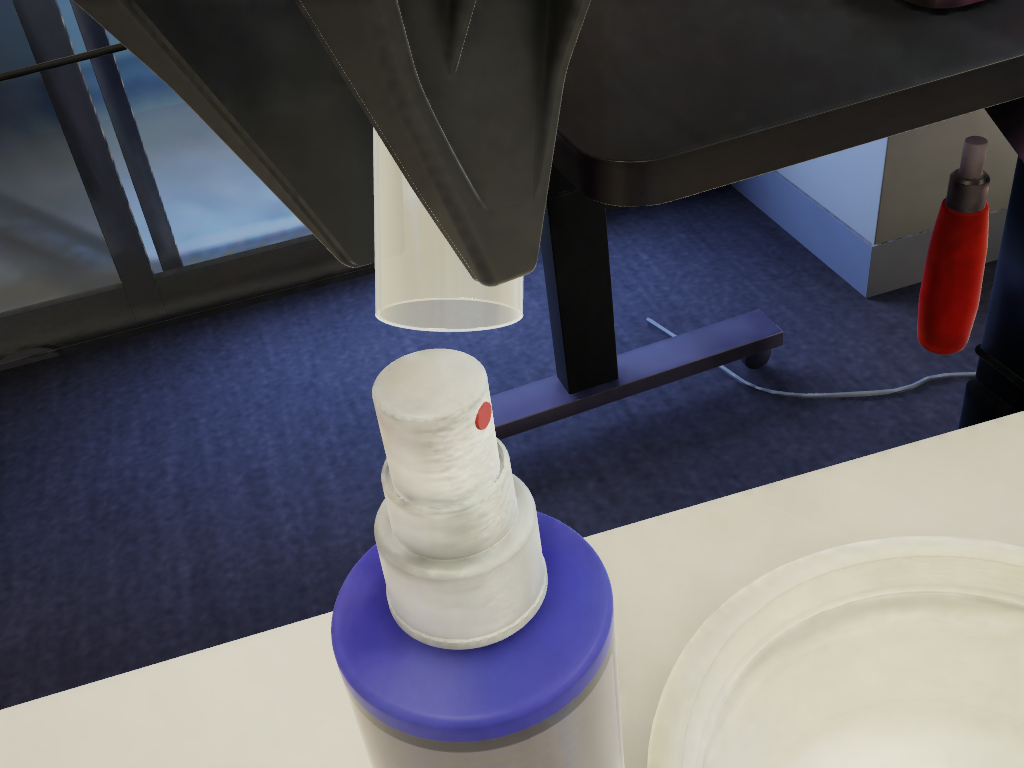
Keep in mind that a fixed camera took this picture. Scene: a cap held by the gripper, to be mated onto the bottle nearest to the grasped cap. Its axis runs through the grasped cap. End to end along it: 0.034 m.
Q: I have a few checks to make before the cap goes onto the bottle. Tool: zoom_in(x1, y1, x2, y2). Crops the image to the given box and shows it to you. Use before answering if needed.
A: zoom_in(300, 140, 620, 460)
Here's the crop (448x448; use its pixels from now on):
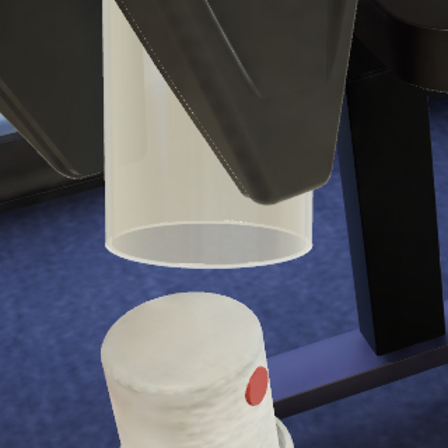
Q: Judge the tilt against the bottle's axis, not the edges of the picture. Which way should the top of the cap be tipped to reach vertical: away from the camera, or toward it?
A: toward
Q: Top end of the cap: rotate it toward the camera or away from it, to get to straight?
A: Toward
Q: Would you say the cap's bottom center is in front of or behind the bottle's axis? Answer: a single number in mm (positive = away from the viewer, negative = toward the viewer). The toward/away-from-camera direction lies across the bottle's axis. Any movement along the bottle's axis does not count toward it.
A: 7.0
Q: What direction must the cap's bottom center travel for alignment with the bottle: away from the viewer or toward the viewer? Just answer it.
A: Toward
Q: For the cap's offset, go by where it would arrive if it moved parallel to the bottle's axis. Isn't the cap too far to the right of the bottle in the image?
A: Yes
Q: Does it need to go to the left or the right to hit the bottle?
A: left
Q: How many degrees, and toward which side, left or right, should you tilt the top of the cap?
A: 10.1 degrees, left
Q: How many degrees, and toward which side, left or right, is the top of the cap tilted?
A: 10.1 degrees, right
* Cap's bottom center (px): (209, 244)
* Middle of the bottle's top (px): (180, 336)
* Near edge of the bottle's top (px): (188, 386)
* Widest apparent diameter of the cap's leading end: 207 px
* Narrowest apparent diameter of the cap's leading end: 46 px
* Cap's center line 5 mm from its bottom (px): (209, 198)
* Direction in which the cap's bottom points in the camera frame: [-0.02, 0.96, 0.29]
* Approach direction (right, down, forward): [0.11, 0.79, 0.61]
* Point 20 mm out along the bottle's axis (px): (148, 174)
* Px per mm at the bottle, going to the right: 9.4
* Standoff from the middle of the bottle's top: 6.2 mm
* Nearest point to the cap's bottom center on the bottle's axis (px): (170, 288)
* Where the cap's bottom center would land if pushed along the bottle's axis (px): (217, 291)
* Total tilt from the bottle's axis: 21.9 degrees
